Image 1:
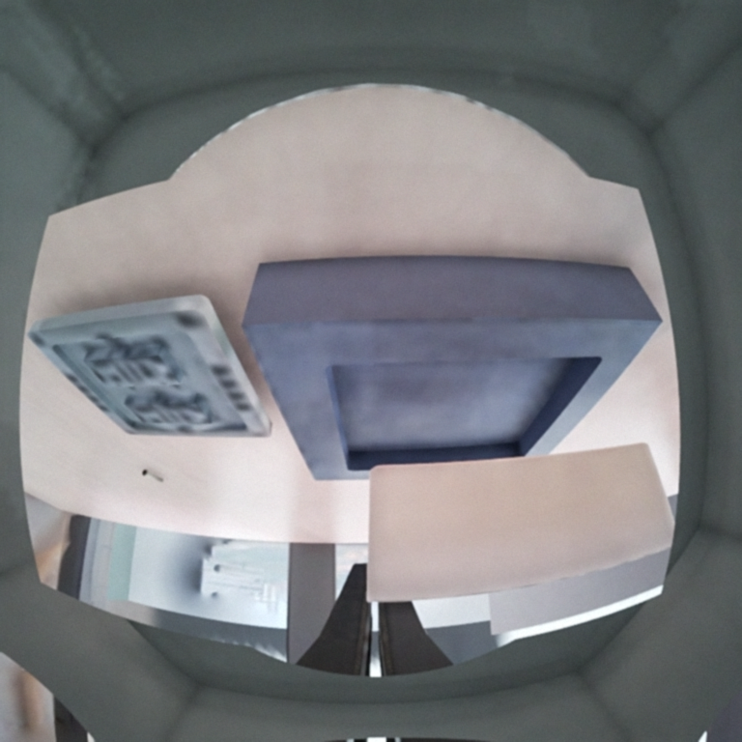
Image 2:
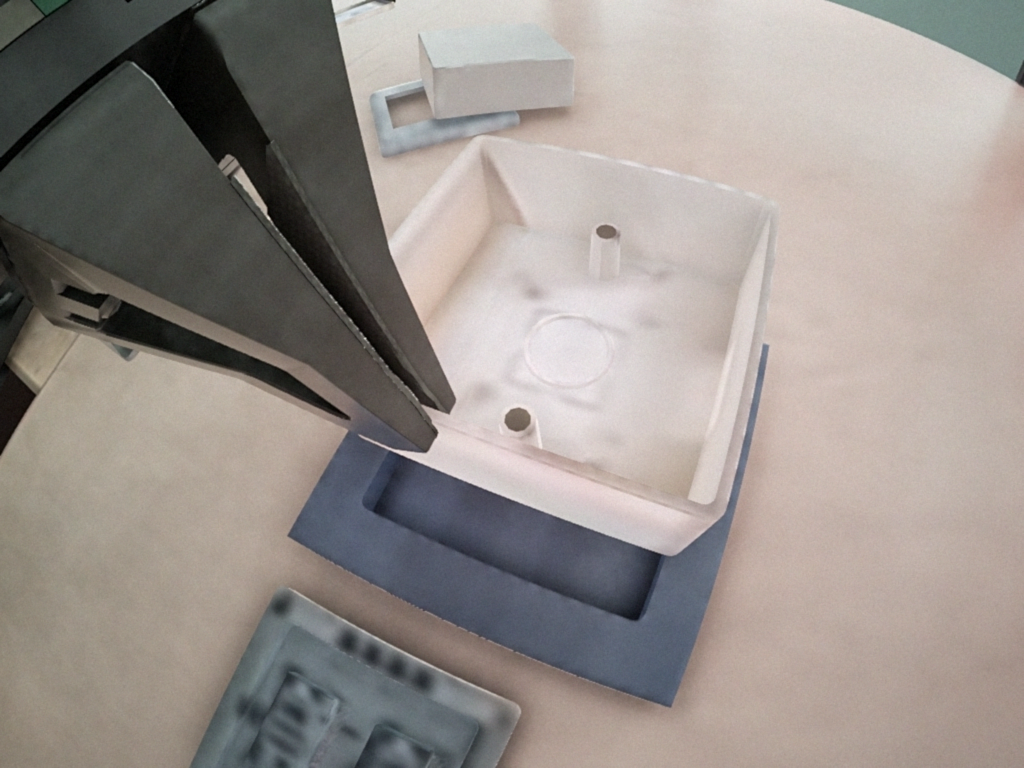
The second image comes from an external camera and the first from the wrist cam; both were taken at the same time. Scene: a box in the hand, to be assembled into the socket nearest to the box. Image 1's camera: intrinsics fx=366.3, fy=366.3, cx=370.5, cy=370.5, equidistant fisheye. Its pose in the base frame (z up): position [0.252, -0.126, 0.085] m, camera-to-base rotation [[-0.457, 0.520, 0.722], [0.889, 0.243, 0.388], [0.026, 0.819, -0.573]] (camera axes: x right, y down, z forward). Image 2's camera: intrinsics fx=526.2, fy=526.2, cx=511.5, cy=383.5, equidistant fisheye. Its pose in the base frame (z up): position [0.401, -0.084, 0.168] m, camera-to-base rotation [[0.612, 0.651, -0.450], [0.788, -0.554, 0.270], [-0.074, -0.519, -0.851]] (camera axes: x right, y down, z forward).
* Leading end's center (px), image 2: [568, 353]
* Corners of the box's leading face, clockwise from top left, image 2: [491, 218], [747, 286], [678, 560], [353, 435]

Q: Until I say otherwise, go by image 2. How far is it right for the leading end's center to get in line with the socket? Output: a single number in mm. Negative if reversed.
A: -5

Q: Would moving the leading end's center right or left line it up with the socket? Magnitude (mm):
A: 5 mm left
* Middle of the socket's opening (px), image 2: [551, 433]
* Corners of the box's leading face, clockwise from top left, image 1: [369, 464], [650, 439], [547, 514], [373, 529]

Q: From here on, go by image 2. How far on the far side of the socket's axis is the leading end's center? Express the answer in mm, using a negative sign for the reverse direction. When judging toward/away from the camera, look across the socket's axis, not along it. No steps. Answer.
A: +9
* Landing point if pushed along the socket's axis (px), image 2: [566, 407]
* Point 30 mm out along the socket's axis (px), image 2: [550, 380]
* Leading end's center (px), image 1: [490, 500]
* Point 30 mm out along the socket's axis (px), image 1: [464, 504]
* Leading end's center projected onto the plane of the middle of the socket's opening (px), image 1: [478, 428]
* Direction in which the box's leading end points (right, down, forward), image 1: [-0.01, -0.81, 0.58]
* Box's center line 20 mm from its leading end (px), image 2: [568, 304]

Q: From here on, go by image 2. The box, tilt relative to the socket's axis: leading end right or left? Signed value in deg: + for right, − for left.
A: +1

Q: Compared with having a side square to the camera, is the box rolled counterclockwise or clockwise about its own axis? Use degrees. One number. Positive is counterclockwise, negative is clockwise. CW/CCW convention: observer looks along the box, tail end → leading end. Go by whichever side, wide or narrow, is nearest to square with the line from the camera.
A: -20
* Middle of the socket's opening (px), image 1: [454, 428]

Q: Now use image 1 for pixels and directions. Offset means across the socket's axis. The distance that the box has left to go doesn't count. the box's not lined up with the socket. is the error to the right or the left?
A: to the right
